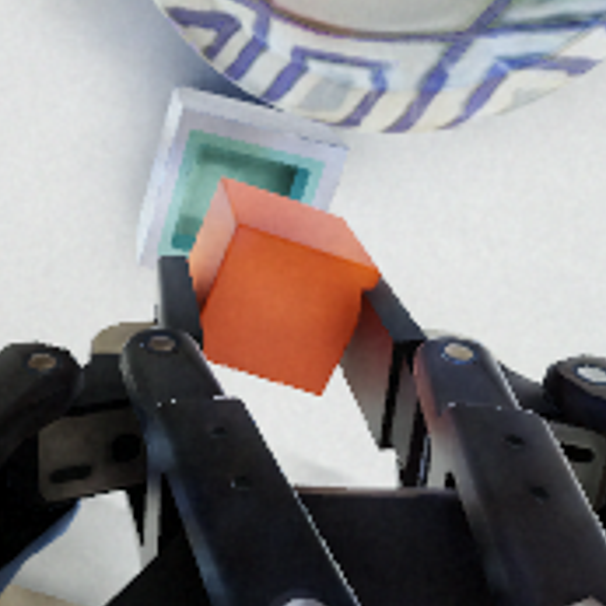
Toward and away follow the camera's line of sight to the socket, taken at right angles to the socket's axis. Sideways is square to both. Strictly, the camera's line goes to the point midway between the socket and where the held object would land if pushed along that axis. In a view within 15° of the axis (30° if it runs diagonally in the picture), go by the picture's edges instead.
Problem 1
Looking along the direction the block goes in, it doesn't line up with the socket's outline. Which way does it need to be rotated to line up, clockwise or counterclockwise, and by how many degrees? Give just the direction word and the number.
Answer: counterclockwise 5

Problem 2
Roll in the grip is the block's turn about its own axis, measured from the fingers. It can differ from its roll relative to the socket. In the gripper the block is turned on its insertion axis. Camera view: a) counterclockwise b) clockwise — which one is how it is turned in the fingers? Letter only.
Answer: b

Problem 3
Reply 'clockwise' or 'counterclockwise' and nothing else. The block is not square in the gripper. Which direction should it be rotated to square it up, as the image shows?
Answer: counterclockwise

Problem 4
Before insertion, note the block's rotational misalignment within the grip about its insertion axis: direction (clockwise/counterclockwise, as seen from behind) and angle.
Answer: Clockwise, 17°
